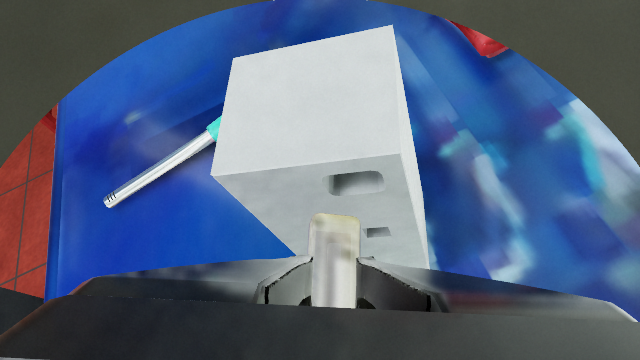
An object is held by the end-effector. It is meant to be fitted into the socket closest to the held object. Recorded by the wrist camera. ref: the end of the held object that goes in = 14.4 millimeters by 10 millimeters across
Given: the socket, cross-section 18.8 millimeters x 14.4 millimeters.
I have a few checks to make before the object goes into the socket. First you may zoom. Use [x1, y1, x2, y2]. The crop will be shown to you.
[230, 100, 440, 310]
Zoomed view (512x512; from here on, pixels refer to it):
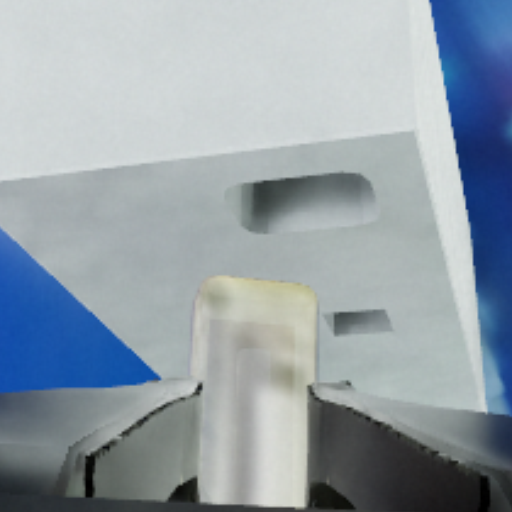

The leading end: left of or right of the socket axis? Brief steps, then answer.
Leading end at (254, 286), socket at (302, 204)
Gap along the axis ≈ 12.4 mm
Pushed straight in, it lands at (256, 197)
Its miss has a component of 45.9 px left
Scale that way ≈ 7.83 px/mm
Offset = 45.9 / 7.83 = 5.9 mm
Answer: Left

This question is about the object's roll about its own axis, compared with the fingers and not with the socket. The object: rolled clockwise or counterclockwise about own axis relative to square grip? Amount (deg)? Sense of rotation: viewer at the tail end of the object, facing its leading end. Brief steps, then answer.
Across its leading end, its midline runs from (197, 281) to (311, 292)
Square in the fingers, that would run from (196, 284) to (312, 289)
So it's rolled about 9° clockwise
Answer: Clockwise, 9 deg

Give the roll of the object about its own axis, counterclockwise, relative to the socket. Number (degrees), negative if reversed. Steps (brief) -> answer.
Across its leading end, its midline runs from (197, 281) to (311, 292)
Matched to the socket, that would run from (199, 290) to (311, 283)
So it's rolled about 26° clockwise
Answer: -26

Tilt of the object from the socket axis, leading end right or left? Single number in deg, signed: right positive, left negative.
1

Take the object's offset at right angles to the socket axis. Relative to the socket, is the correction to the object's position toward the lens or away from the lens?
Away from the lens

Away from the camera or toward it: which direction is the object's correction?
Away from the camera.

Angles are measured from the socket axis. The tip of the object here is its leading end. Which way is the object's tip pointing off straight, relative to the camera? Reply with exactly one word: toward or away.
toward

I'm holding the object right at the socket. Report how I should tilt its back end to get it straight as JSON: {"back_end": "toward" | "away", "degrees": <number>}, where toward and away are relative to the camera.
{"back_end": "toward", "degrees": 4}
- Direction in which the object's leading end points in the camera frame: [0.05, -0.91, 0.42]
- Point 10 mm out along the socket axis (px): (302, 276)
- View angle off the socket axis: 62 deg
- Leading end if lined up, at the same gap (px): (302, 294)
